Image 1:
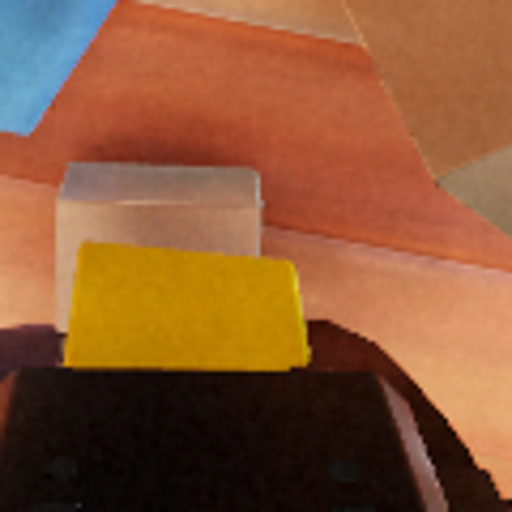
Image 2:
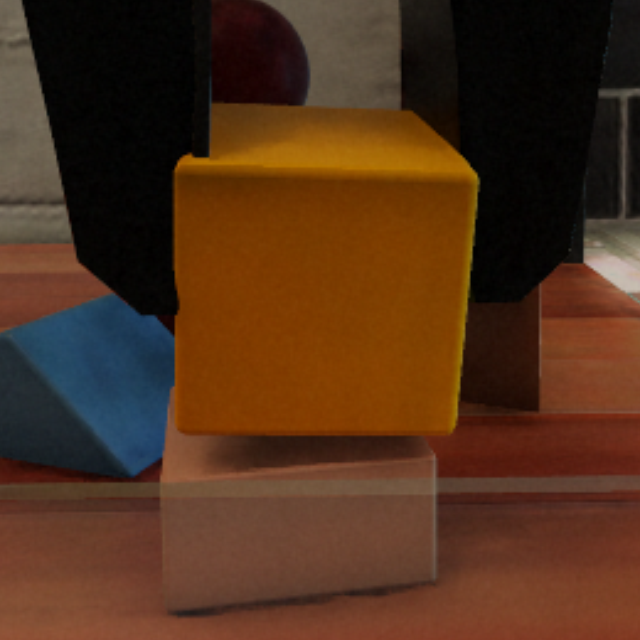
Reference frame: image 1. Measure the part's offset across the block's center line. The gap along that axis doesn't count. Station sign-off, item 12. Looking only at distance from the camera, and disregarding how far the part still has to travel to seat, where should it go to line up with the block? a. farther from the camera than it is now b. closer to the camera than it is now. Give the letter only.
b
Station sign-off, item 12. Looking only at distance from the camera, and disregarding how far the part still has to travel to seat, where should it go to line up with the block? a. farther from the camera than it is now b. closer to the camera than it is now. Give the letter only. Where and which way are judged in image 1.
b
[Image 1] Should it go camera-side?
Yes.
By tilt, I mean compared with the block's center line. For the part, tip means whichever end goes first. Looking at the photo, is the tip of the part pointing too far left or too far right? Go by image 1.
It's pointing too far left.
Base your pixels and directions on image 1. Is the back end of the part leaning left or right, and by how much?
Right, 2°
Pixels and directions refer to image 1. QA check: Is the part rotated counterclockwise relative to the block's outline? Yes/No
No
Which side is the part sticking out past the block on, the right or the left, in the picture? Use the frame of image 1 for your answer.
right
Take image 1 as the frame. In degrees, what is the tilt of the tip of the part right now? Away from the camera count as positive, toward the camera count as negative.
-11°
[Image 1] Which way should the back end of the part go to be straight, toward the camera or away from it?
Toward the camera, by 11°.
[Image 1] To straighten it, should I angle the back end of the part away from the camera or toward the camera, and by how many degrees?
Toward the camera, 11 degrees
